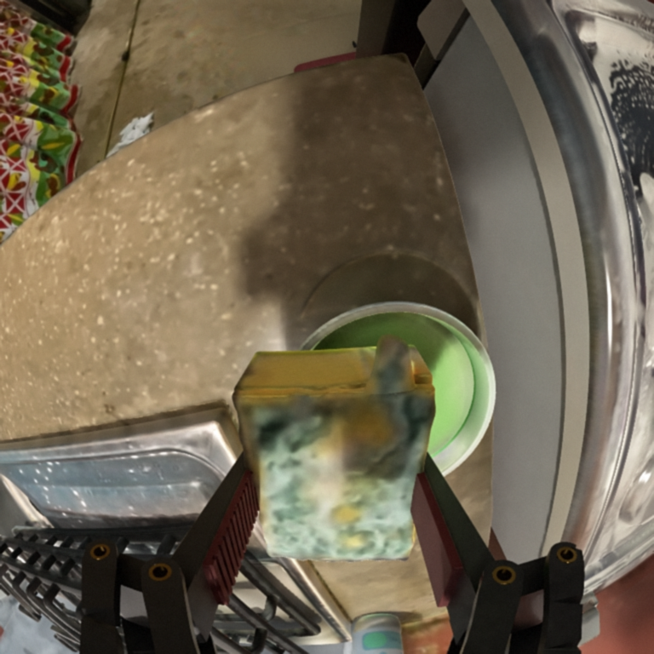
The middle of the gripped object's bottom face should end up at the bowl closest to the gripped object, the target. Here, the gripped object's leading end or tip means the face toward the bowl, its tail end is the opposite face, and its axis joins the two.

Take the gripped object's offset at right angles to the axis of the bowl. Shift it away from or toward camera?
Toward
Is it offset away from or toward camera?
Away
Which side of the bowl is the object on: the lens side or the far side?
the far side
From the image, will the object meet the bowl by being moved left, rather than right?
No
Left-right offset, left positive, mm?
29.3 mm
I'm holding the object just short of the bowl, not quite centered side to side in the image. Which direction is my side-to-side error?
Leftward.
